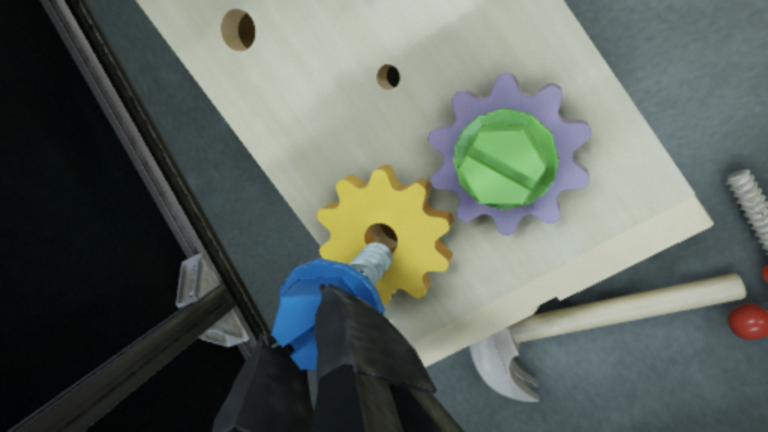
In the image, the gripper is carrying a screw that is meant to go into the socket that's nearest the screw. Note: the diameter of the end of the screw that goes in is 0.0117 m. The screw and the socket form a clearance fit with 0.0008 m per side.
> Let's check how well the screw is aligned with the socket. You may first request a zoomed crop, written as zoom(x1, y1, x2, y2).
zoom(290, 170, 440, 320)
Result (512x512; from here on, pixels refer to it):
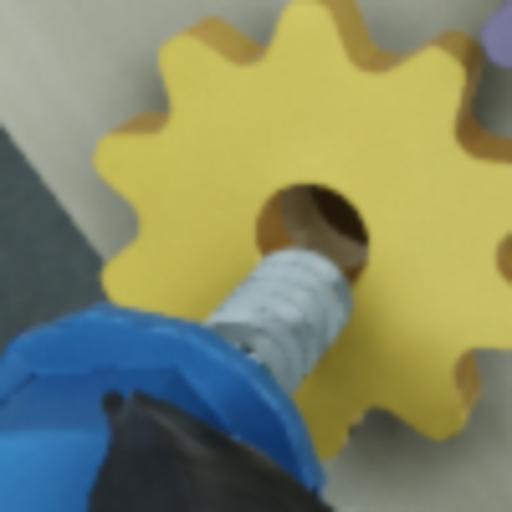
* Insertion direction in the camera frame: [0.31, -0.30, 0.90]
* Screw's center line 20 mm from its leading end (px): [246, 368]
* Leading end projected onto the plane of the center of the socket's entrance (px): [317, 283]
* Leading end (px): [309, 292]
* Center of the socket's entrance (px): [311, 240]
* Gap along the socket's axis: 2.7 mm
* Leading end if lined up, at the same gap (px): [303, 249]
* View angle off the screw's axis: 30°
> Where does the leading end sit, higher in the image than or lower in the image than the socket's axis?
Lower
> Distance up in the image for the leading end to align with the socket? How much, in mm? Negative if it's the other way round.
5.0
